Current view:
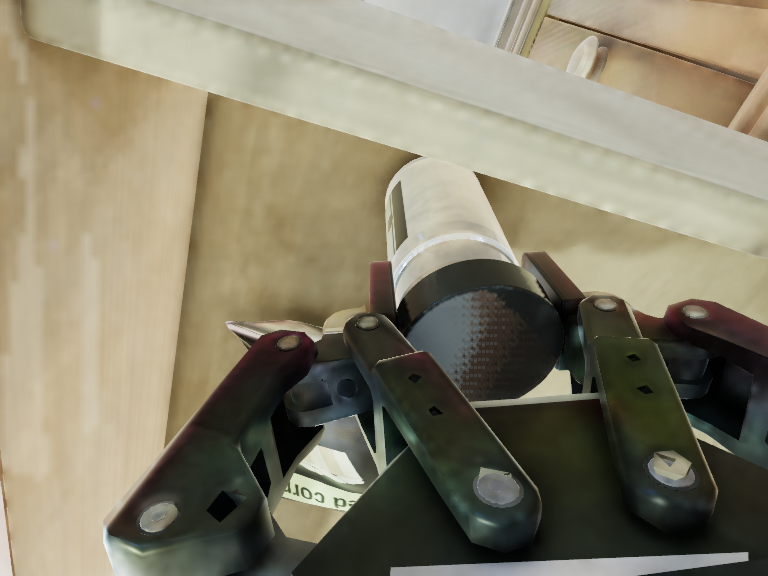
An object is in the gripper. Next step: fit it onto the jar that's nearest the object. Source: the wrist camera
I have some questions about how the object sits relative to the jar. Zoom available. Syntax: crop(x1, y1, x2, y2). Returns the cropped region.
crop(340, 170, 640, 470)
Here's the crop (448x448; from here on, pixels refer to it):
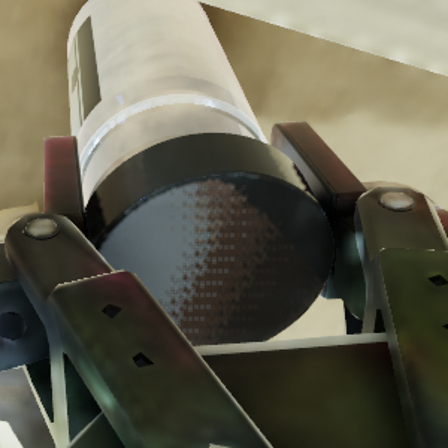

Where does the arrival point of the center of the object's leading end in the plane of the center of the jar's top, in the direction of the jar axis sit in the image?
(188, 208)

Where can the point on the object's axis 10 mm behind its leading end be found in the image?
(207, 267)

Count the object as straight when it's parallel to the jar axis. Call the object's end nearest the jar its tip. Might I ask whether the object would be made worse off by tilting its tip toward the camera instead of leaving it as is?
Yes

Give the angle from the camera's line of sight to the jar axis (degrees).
36

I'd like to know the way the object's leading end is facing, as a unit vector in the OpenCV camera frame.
[-0.09, -0.58, 0.81]

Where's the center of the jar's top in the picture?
(183, 220)

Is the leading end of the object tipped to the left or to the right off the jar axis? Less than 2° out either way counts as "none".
Left

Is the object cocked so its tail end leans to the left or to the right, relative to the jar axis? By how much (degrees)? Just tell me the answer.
4° right

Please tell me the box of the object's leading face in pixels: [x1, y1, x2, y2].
[77, 131, 311, 316]

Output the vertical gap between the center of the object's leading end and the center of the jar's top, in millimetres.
8

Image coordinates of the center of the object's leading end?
(194, 231)

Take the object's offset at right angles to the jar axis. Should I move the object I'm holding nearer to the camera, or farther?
I should move it farther.

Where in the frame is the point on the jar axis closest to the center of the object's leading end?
(188, 243)
